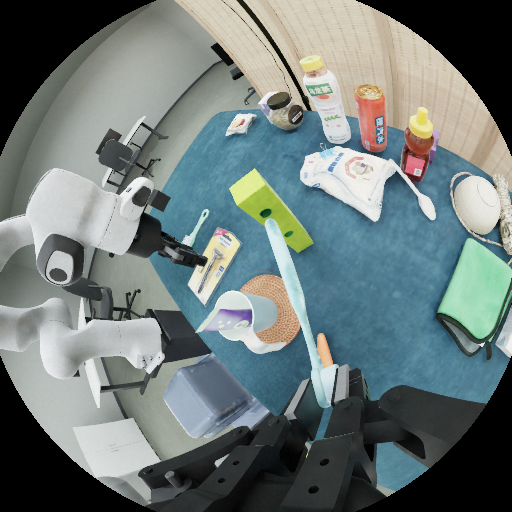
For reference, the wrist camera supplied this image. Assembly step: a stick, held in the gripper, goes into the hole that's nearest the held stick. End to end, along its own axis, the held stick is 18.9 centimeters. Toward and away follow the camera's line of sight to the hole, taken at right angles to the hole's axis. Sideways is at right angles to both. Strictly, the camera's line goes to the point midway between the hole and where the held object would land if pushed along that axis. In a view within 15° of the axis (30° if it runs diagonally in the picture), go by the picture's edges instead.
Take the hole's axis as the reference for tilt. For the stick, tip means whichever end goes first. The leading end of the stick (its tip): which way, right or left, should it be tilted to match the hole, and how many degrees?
Left, 4°
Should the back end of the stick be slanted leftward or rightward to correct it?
It should be slanted rightward.
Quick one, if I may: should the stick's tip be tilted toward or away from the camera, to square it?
Toward
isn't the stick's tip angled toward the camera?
no
